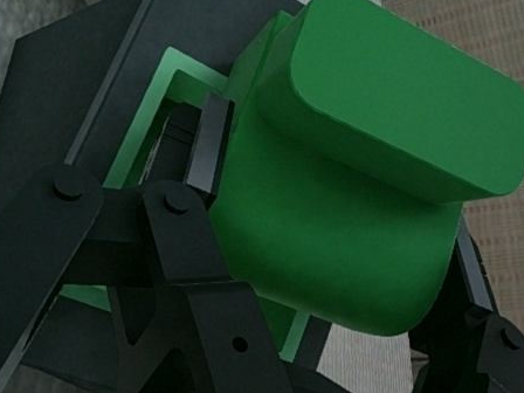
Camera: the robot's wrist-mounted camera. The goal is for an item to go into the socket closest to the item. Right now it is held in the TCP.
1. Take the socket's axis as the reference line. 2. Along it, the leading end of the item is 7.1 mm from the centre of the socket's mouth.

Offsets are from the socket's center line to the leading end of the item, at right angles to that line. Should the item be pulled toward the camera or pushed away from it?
pulled

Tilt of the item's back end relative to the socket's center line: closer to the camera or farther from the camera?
Closer

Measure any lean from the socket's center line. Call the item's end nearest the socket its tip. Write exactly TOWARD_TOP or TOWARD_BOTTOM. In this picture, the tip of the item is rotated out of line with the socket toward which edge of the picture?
TOWARD_BOTTOM

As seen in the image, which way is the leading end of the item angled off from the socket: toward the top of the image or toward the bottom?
bottom

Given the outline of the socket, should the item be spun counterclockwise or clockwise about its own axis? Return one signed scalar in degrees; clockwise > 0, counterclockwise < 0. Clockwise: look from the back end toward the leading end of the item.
1

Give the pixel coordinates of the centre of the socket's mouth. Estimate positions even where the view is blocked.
(230, 214)

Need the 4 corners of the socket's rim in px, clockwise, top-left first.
(176, 67), (351, 161), (282, 353), (78, 280)

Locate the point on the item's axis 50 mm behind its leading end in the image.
(383, 169)

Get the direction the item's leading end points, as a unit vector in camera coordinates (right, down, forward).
[-0.33, 0.17, 0.93]

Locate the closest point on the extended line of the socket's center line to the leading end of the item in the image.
(239, 215)

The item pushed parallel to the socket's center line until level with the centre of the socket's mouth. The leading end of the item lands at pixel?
(284, 194)
